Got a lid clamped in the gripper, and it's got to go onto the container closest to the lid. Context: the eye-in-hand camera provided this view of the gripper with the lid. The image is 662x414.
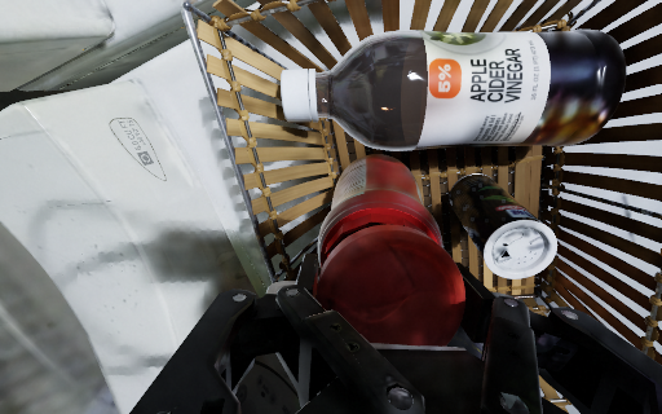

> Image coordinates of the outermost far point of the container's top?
(382, 318)

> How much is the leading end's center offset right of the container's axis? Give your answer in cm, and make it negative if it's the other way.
0.3

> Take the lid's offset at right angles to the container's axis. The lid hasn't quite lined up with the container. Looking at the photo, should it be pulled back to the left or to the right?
It should be pulled back to the left.

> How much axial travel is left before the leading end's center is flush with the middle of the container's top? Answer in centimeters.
1.1 cm

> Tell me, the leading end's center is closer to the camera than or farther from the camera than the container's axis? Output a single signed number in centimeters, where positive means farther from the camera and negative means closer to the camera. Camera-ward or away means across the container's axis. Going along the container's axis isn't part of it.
0.2

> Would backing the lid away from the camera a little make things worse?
Yes

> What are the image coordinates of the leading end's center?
(386, 291)

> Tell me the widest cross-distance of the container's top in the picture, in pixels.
117 px

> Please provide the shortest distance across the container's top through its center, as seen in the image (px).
96 px

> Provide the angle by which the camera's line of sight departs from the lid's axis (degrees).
27°

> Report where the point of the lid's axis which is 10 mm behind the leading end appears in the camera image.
(390, 301)

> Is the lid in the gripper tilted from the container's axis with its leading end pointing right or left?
left

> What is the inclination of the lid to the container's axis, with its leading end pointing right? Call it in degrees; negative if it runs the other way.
-8

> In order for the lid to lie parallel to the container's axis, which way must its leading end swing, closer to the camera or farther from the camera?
closer

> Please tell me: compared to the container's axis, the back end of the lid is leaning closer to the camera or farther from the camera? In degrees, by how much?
closer, 13°

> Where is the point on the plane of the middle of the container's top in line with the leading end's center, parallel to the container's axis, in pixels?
(385, 277)

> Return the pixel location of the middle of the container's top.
(379, 274)

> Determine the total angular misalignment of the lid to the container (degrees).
15°
